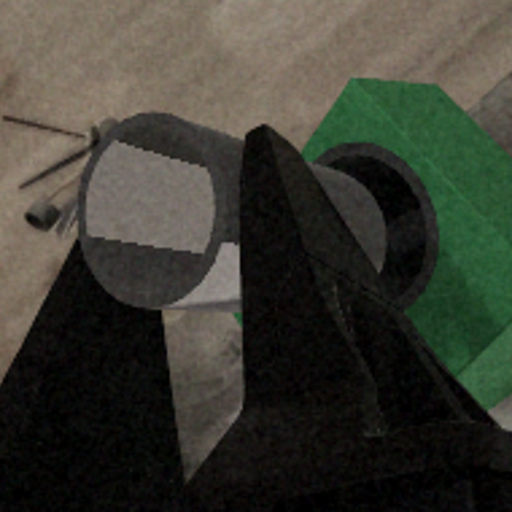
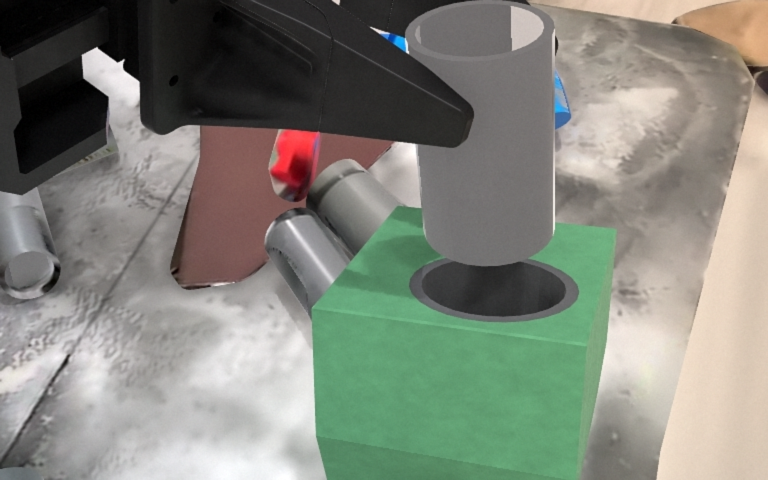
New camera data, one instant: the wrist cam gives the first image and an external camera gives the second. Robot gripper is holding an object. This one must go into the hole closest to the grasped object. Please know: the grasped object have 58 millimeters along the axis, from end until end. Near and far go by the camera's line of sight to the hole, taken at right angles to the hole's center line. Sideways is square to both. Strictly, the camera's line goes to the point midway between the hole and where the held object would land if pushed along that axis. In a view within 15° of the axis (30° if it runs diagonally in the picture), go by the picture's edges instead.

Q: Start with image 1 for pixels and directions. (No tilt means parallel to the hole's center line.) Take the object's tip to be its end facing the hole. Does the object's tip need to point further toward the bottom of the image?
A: No

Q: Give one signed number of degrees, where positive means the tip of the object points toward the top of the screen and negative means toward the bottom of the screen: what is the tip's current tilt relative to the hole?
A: -8

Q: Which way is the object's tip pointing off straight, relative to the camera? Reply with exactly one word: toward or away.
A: away

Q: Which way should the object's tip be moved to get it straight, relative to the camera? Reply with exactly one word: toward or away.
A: toward

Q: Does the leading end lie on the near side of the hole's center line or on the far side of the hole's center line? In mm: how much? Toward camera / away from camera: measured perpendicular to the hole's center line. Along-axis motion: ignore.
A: 1.8 mm to the near side

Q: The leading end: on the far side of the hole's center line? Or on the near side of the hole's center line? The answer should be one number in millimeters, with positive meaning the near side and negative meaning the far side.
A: 1.8
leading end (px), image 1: [318, 240]
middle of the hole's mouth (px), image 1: [360, 231]
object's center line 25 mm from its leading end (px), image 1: [256, 229]
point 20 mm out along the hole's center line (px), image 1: [304, 238]
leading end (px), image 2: [488, 227]
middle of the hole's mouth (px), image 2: [493, 285]
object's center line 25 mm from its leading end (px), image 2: [484, 148]
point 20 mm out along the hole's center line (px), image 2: [496, 217]
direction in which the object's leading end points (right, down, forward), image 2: [0.10, 0.79, 0.60]
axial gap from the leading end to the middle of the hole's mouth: 17.2 mm
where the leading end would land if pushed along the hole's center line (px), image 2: [486, 286]
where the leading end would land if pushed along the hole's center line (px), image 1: [366, 233]
